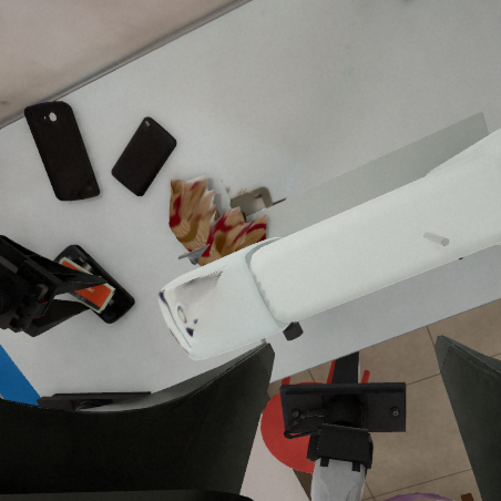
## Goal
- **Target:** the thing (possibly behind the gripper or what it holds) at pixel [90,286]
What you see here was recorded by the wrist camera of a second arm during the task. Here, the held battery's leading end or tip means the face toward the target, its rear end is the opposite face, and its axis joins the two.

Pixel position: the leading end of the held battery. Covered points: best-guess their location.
(83, 285)
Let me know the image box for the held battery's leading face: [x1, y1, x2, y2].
[49, 255, 116, 313]
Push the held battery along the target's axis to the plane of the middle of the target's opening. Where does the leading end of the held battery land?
(87, 284)
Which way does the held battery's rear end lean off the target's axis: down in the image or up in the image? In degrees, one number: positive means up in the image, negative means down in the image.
-4
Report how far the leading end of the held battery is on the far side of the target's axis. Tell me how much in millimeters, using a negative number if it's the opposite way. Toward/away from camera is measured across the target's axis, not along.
+2.7
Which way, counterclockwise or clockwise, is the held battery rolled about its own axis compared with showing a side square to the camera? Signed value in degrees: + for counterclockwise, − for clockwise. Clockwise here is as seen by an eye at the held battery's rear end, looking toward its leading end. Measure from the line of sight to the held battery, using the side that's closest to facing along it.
+31
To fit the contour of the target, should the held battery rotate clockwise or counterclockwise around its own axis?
Clockwise
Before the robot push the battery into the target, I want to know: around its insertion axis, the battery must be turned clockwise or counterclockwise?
Clockwise
